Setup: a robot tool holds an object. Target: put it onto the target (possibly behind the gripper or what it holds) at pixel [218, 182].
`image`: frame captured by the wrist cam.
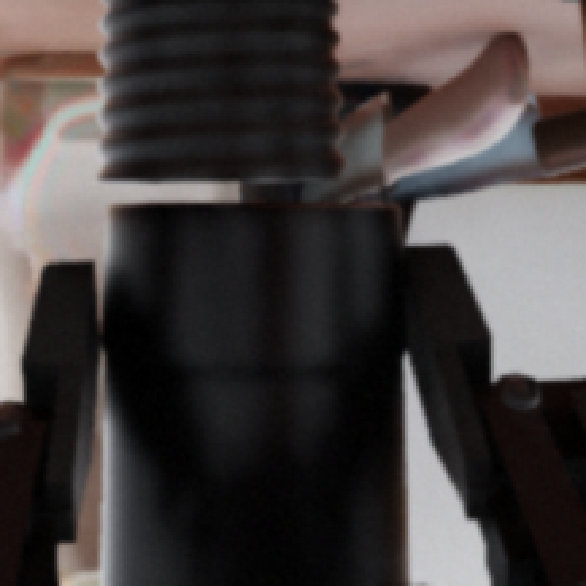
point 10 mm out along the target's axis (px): (218, 259)
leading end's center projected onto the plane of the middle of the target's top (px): (253, 181)
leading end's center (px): (253, 203)
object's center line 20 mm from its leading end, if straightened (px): (256, 357)
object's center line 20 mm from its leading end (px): (254, 357)
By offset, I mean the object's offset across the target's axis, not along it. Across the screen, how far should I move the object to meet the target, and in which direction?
5 mm to the left
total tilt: 0.9 deg
